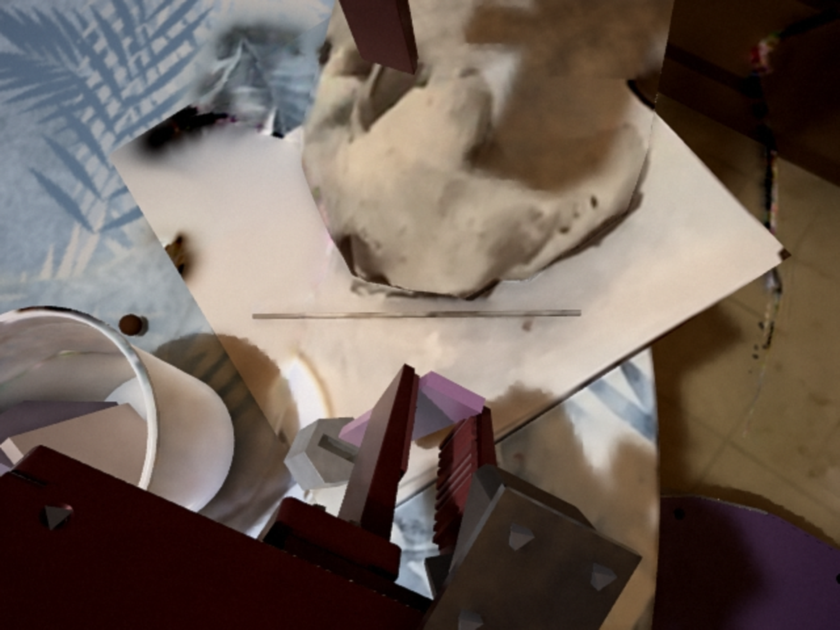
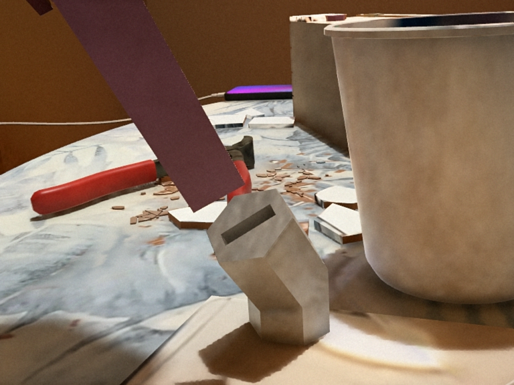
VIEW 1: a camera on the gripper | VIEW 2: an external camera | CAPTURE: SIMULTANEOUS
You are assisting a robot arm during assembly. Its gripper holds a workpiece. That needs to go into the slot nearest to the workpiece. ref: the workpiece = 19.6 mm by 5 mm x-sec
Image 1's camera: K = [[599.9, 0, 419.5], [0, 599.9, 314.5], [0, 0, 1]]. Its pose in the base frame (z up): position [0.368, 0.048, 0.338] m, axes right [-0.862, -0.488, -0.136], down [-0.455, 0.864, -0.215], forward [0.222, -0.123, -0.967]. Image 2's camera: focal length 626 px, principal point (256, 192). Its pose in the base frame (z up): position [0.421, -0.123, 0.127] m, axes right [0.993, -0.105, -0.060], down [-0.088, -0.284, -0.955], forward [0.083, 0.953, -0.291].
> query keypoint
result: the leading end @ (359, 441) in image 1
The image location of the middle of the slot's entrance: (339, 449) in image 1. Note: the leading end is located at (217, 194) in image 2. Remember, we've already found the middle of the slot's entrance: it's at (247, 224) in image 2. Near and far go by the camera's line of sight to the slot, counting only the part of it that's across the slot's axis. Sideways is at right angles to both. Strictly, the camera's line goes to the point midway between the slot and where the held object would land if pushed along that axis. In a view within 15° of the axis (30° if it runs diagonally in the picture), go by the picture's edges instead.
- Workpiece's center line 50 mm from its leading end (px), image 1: (397, 421)
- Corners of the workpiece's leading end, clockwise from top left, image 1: (342, 427), (380, 445), (376, 455), (338, 437)
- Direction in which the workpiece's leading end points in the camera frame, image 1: [-0.38, 0.33, 0.87]
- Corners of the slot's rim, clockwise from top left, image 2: (220, 234), (270, 203), (275, 214), (225, 245)
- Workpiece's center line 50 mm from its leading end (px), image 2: (144, 74)
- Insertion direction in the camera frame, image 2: [0.43, 0.61, 0.66]
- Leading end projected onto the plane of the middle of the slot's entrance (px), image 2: (244, 229)
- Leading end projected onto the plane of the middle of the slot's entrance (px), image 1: (343, 448)

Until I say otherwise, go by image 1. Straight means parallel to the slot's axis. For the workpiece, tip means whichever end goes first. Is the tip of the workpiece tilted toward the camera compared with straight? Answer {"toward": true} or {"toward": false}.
{"toward": false}

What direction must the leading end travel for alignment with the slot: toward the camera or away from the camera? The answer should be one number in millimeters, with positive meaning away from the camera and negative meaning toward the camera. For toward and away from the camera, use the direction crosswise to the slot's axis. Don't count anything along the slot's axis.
-2.2

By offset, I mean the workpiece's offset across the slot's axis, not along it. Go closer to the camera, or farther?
Closer.

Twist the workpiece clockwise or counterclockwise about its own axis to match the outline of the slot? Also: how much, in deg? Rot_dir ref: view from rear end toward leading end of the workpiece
Clockwise, 1.1 deg

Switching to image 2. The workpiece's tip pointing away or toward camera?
toward

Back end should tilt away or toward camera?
toward

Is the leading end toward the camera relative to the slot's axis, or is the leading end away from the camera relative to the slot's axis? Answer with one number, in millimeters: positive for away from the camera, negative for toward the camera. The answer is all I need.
-1.0

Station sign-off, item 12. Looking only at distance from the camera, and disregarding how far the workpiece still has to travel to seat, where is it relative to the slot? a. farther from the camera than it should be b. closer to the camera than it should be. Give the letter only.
b
